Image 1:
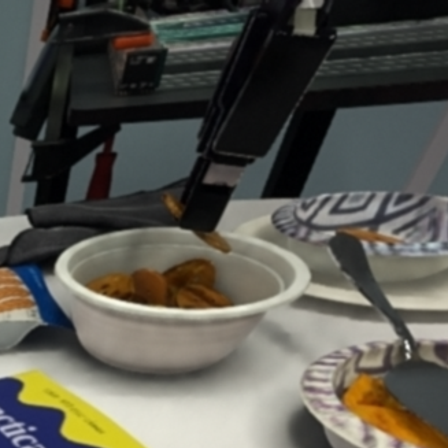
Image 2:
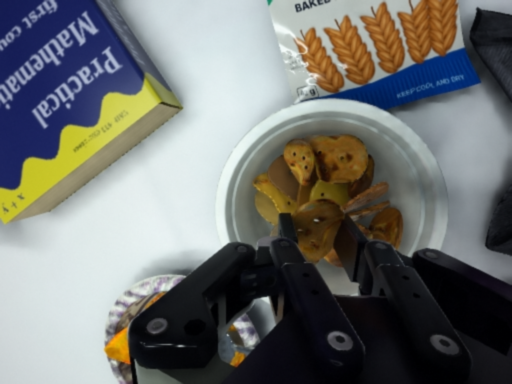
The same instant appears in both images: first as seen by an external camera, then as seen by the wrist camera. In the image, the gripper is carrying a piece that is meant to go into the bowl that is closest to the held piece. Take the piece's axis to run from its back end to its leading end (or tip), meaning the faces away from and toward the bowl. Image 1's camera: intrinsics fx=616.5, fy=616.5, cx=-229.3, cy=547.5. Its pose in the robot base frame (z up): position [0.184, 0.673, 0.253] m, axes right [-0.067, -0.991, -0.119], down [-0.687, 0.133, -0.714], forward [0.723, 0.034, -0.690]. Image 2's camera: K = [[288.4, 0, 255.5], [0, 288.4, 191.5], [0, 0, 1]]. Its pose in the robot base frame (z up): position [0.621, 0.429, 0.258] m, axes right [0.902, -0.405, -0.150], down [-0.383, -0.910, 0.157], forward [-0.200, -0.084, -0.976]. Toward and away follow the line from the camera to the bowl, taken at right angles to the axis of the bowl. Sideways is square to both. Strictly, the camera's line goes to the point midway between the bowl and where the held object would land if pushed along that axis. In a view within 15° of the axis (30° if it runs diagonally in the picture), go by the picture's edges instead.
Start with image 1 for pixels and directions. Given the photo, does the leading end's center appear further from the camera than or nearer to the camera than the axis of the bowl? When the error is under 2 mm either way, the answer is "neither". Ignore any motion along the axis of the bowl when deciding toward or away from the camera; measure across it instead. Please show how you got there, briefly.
Image 1: leading end at (193, 227), bowl at (175, 265)
Image 2: leading end at (311, 230), bowl at (324, 216)
Let g be the gap along the axis, d the offset away from image 1's camera, and s the offset to the right in image 1
s ≈ 3.2 mm
In image 1 it looks 23.5 mm out along the axis: 0.94 g + 0.34 d = 23.5
In image 2 it looks -9.9 mm across the axis (right is positive): 0.87 d - 0.5 s = -9.9
Solving: g = 28.5 mm, d = -9.5 mm
So: nearer
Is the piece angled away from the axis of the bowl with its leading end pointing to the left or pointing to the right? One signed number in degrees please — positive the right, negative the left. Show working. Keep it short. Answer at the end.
Leading end at (193, 227)
10 mm back along its center line: (207, 213)
If it were straight, that would be at (198, 210)
The difference has a component of 9.8 px to the right
At about 1.78 px/mm, that's 9.8 / 1.78 = 5.5 mm
Its back end leans asin(5.5 / 10) = 33° that way, so its leading end points to the left
So: -33
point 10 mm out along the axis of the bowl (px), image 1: (180, 250)
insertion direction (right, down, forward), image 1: [0.12, 0.71, 0.69]
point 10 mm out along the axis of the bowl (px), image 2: (325, 220)
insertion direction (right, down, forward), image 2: [0.15, -0.16, 0.98]
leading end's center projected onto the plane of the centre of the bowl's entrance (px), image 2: (309, 218)
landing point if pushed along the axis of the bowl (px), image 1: (178, 271)
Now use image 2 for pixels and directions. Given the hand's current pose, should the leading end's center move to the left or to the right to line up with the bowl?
right
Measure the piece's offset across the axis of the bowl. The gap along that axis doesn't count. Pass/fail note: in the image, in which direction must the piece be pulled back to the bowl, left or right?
Right
